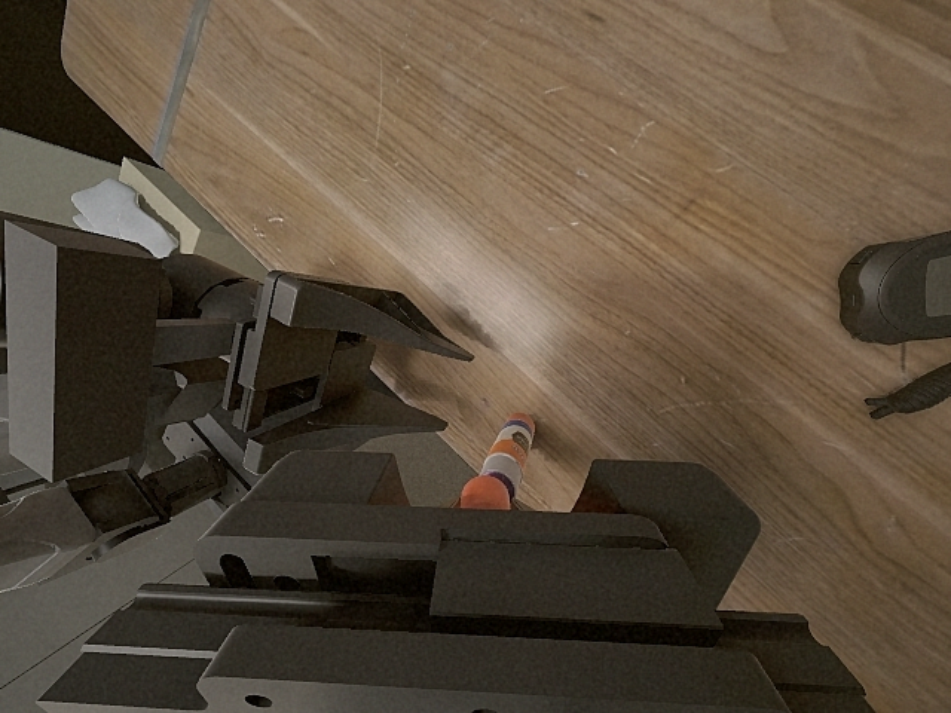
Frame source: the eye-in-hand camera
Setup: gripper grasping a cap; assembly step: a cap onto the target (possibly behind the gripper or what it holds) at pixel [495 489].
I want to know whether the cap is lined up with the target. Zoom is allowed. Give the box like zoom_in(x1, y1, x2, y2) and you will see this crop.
zoom_in(410, 440, 560, 590)
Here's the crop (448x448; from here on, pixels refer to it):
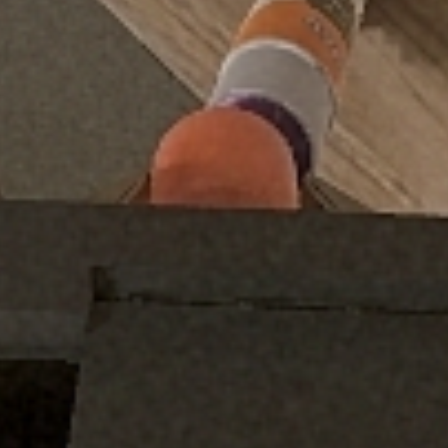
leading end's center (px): (223,174)
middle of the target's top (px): (255,148)
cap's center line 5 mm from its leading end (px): (223,190)
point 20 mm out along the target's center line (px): (229,216)
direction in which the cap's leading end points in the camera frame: [0.03, -0.09, 1.00]
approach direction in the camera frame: [0.30, -0.16, 0.94]
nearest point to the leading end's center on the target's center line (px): (244,177)
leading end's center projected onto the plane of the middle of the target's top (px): (235,146)
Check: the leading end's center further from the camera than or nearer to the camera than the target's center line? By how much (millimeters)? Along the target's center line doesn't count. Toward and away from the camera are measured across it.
further, 1.6 mm
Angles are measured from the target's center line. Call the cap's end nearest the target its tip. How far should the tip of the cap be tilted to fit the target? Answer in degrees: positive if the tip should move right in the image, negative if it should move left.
+13°
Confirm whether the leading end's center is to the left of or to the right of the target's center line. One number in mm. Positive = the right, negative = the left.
-3.7
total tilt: 16°
